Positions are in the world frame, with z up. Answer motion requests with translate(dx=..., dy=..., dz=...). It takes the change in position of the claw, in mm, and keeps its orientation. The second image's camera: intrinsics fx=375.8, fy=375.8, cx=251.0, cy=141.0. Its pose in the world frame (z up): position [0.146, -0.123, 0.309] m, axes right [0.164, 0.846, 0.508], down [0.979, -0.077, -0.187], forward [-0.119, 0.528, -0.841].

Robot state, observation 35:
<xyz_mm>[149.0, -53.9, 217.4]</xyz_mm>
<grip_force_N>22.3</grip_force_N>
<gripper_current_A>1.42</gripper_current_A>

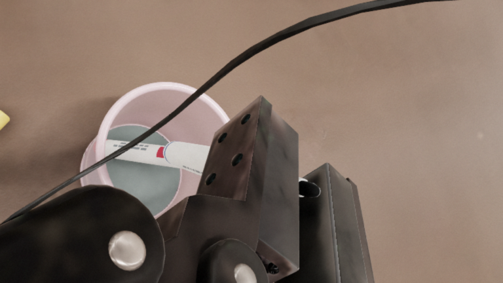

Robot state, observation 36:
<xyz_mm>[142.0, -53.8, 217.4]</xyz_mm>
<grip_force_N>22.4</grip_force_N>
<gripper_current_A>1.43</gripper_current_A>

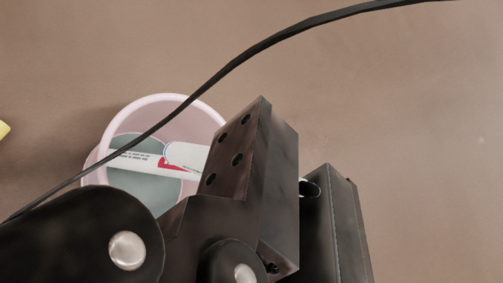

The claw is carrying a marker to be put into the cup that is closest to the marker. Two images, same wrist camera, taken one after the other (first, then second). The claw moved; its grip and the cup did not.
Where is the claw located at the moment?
[142.0, -53.8, 217.4]
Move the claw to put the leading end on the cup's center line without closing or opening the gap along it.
translate(dx=7.7, dy=3.0, dz=0.0)
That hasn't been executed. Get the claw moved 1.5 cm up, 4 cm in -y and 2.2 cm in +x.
translate(dx=22.0, dy=-40.0, dz=15.0)
